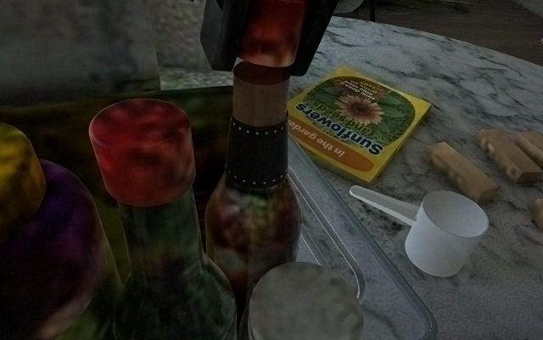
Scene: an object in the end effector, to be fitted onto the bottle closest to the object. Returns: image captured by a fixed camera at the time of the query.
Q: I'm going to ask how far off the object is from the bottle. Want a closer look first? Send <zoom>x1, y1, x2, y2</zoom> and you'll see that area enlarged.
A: <zoom>200, 0, 340, 140</zoom>
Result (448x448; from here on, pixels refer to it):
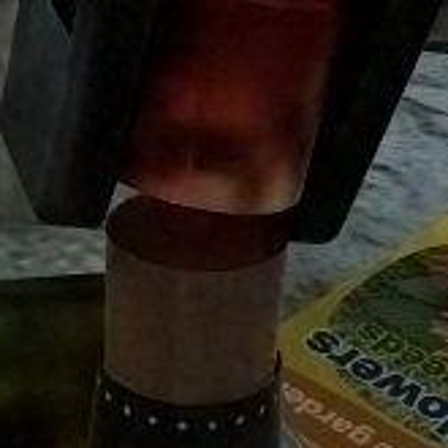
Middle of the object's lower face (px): (192,168)
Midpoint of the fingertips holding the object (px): (170,196)
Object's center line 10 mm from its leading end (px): (210,79)
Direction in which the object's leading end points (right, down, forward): [-0.22, 0.80, 0.56]
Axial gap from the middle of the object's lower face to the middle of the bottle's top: 5.6 mm
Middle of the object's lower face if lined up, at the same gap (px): (200,180)
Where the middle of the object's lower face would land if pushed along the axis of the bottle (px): (189,214)
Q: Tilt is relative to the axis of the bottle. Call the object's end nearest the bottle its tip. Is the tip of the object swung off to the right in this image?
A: No.
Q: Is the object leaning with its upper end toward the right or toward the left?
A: Its upper end is leaning toward the right.
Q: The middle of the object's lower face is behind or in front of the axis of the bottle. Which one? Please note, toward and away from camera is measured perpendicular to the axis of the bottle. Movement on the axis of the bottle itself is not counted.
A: Behind
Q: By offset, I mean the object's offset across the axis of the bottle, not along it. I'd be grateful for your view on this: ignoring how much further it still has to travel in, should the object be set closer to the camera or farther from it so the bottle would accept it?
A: closer
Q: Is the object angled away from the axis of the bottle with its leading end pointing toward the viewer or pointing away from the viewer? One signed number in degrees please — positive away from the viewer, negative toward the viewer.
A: -5
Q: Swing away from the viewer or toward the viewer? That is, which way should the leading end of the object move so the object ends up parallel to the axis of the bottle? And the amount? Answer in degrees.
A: 5 degrees away
